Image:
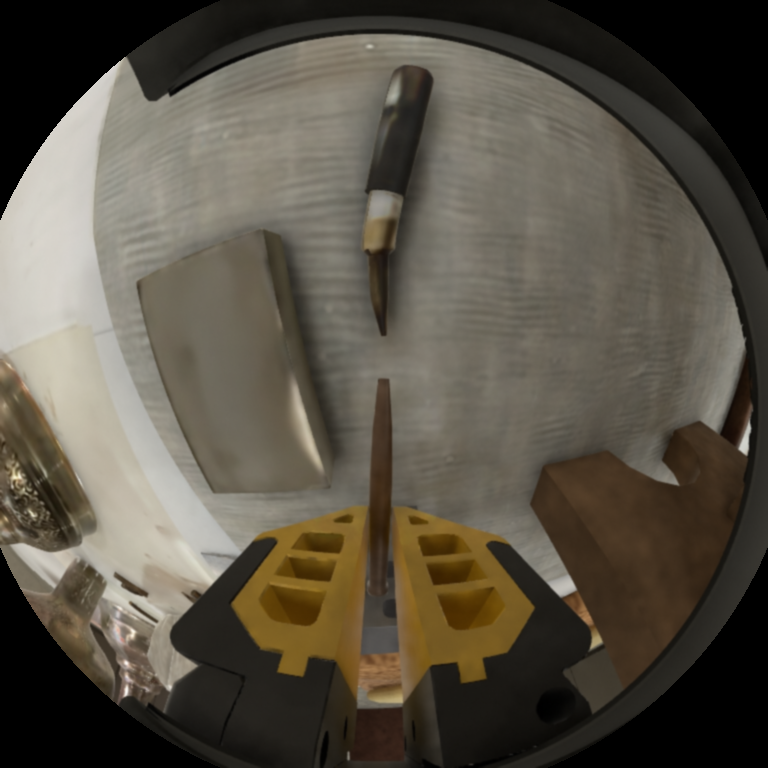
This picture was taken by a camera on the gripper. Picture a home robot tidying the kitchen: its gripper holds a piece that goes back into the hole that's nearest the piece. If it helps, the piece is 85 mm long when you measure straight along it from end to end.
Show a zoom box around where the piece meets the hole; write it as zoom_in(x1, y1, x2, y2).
zoom_in(340, 530, 460, 650)
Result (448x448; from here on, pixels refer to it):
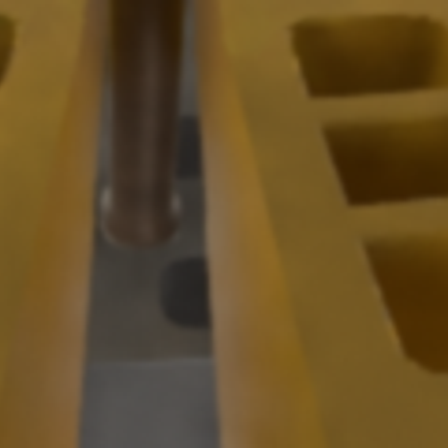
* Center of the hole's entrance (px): (201, 291)
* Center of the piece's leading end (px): (140, 223)
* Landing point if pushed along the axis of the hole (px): (139, 291)
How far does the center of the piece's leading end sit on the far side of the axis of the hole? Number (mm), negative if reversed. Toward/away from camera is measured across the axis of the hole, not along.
-0.5
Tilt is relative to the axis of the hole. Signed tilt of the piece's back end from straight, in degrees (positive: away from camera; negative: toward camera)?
+9°
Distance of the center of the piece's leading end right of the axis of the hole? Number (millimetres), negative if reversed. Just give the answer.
-7.3
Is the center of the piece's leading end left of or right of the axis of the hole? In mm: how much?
7.3 mm left
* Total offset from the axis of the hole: 7.4 mm
